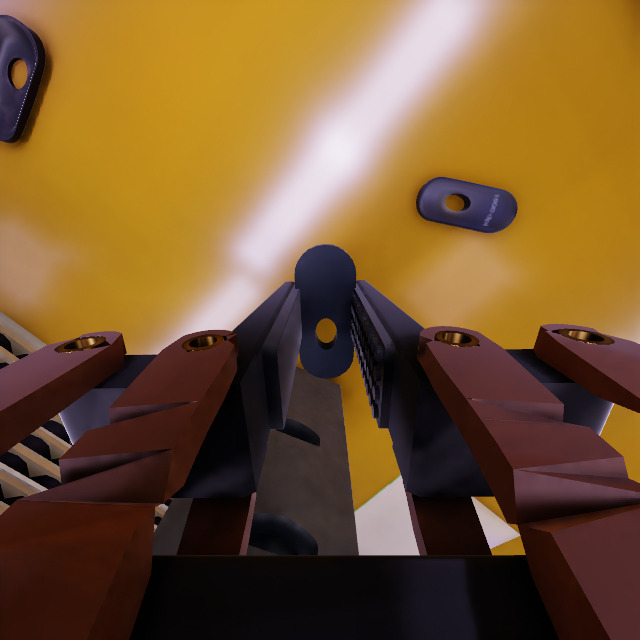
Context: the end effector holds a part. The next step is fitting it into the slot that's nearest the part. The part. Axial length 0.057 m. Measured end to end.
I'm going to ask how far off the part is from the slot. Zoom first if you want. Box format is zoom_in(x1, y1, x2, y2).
zoom_in(160, 210, 500, 550)
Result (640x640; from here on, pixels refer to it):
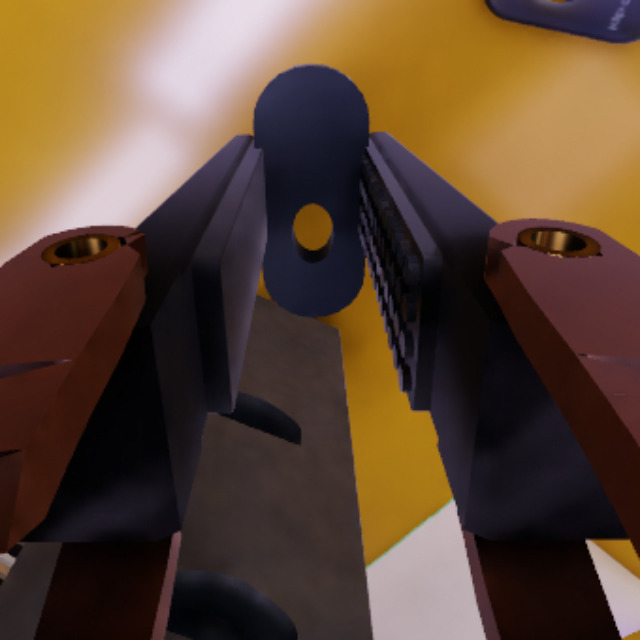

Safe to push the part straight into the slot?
No. Swing the part's rear end 25° right and 10° away from the camera, pivoting on its leading end. Move the part 2.0 mm away from the camera. Then push it straight in.

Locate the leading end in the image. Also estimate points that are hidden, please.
(314, 310)

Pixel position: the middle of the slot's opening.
(254, 411)

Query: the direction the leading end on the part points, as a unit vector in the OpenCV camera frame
[0.02, 0.93, 0.36]

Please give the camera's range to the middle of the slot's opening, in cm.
13.9 cm

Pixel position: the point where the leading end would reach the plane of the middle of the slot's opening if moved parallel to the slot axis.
(254, 418)

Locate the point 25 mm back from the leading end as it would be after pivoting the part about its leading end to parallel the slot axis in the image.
(362, 222)
